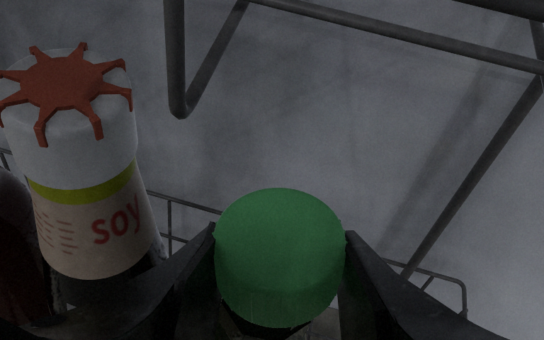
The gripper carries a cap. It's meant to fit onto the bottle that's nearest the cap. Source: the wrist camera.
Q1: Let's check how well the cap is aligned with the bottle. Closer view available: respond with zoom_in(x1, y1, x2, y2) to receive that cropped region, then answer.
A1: zoom_in(180, 150, 370, 340)
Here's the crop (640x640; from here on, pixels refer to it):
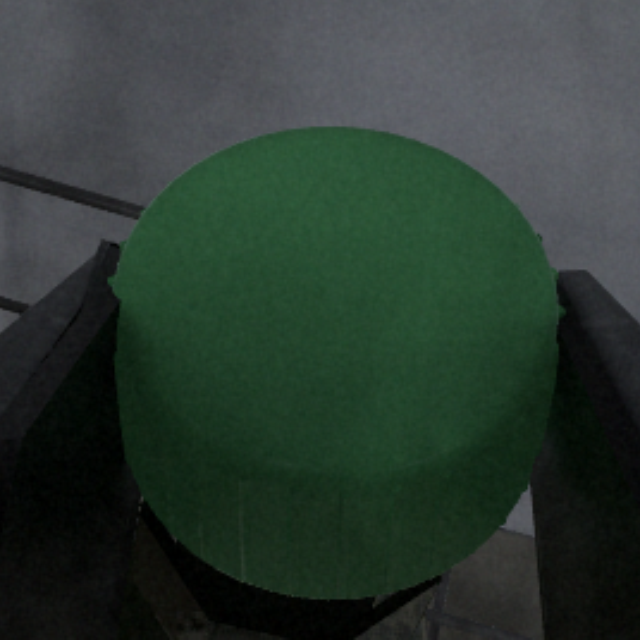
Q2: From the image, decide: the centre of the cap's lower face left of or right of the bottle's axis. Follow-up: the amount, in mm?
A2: 0.3 mm right
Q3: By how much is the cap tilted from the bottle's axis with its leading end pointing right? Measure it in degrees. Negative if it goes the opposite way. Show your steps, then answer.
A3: Leading end at [330, 406]
10 mm back along its center line: [333, 338]
If it were straight, that would be at [347, 348]
The difference has a component of 16.8 px left
At about 12.1 px/mm, that's 16.8 / 12.1 = 1.4 mm
Its rear end leans asin(1.4 / 10) = 8° that way, so its leading end points right
Answer: 8
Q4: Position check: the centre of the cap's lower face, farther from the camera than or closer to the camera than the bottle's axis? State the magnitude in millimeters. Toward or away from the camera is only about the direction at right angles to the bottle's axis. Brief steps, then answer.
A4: Leading end at [330, 406], bottle at [303, 488]
Gap along the axis ≈ 18.0 mm
Pushed straight on, it lands at [303, 497]
Its miss has a component of 7.8 px closer to the camera
Scale that way ≈ 9.62 px/mm
Offset = 7.8 / 9.62 = 0.8 mm
Answer: 0.8 mm closer
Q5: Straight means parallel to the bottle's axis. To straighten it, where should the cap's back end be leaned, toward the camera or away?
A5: It should be leaned toward the camera.
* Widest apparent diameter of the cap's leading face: 422 px
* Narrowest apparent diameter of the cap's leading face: 358 px
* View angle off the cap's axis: 34°
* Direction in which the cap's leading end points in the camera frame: [-0.01, 0.72, 0.70]
